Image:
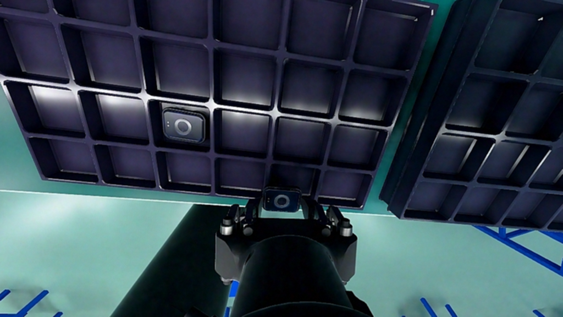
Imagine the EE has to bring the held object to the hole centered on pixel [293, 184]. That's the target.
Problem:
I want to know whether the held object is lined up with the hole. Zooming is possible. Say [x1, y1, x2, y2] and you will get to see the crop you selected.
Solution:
[210, 100, 360, 250]
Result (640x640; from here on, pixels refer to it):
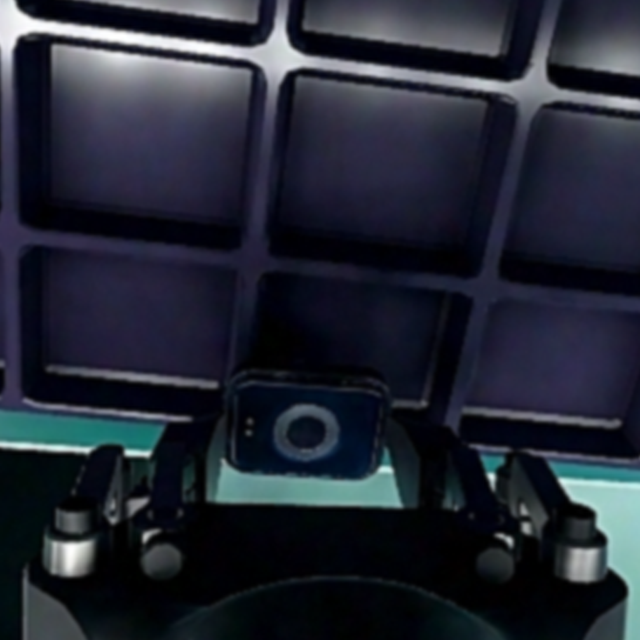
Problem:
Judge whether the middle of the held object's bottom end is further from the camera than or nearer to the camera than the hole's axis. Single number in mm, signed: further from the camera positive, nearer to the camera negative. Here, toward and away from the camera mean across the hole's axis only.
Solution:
13
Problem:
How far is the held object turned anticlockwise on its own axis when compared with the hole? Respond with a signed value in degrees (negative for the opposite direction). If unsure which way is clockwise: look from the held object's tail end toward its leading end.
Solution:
1.6
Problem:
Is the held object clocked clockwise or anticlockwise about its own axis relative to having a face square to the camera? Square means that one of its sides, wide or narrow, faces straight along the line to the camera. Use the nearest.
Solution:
Clockwise
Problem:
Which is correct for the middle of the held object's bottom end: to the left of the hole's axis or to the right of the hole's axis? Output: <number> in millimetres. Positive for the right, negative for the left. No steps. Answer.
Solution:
-18
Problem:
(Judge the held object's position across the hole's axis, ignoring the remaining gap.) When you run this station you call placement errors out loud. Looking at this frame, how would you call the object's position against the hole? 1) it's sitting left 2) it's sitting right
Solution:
1
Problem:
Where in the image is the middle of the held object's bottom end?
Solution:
(305, 412)
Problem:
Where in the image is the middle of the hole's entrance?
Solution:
(355, 361)
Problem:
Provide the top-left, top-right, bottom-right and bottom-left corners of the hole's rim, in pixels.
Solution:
(259, 268), (478, 293), (441, 444), (240, 425)
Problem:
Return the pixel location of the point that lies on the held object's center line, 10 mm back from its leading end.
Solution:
(306, 431)
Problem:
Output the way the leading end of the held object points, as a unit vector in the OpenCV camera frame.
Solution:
[-0.02, -0.37, 0.93]
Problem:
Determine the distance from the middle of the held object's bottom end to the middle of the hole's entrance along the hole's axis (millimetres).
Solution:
6 mm
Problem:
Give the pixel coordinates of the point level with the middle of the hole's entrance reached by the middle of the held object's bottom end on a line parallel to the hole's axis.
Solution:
(305, 402)
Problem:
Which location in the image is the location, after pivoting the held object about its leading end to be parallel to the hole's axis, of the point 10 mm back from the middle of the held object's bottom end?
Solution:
(306, 431)
